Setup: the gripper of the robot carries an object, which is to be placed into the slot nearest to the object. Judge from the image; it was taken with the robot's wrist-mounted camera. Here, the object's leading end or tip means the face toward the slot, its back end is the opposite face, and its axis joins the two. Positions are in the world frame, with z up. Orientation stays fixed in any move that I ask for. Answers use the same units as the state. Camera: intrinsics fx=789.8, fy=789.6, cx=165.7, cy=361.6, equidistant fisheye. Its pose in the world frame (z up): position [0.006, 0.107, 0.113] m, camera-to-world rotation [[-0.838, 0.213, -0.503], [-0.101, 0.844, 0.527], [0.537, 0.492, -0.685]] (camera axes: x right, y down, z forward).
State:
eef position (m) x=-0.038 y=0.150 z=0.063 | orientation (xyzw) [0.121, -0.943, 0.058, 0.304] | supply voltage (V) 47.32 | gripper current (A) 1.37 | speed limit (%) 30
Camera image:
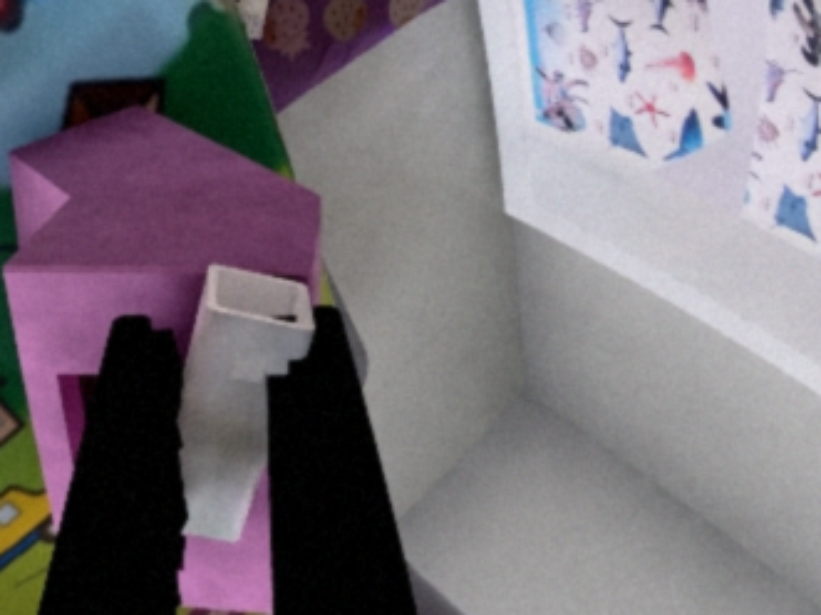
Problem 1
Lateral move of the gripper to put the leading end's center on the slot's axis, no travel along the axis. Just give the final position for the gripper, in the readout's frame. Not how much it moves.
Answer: x=-0.031 y=0.169 z=0.056
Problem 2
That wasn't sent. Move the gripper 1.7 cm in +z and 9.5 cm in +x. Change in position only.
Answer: x=0.095 y=0.000 z=0.017
